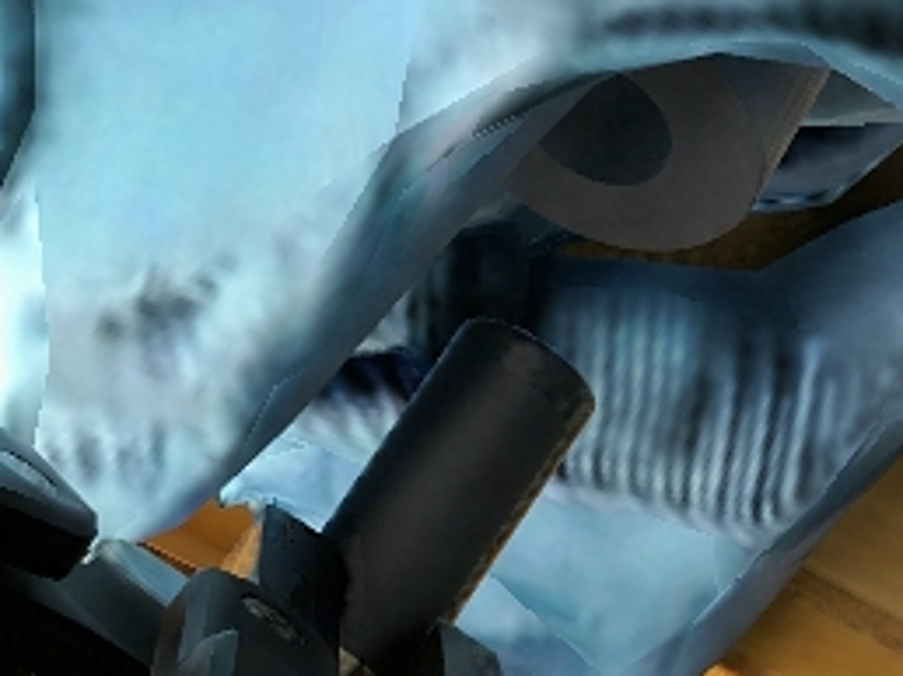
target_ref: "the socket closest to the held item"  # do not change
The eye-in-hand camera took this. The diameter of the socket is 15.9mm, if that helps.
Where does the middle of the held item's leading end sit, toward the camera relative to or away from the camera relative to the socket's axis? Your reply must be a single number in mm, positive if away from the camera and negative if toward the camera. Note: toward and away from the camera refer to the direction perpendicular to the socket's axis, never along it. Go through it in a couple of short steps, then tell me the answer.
Leading end at (532,361), socket at (594,123)
Gap along the axis ≈ 28.4 mm
Pushed straight in, it lands at (665,145)
Its miss has a component of 17.8 px toward the camera
Scale that way ≈ 6.93 px/mm
Offset = 17.8 / 6.93 = 2.6 mm
=> -2.6
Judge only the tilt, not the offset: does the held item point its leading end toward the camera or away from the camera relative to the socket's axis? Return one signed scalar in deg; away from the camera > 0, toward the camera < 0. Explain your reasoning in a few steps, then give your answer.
If it were straight, the held item would be seen about 56° from end-on
It's seen about 72° from end-on
Its back end leans 72 - 56 = 16° away from the camera, so its leading end points toward the camera
=> -16
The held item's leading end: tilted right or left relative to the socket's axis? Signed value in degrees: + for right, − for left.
2
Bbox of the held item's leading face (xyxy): [466, 312, 600, 409]
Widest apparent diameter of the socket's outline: 167 px
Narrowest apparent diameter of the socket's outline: 108 px
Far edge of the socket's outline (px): (567,168)
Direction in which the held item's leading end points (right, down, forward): [0.56, -0.80, 0.21]
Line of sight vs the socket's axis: 50 degrees
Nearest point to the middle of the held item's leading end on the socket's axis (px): (458,334)
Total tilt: 16 degrees
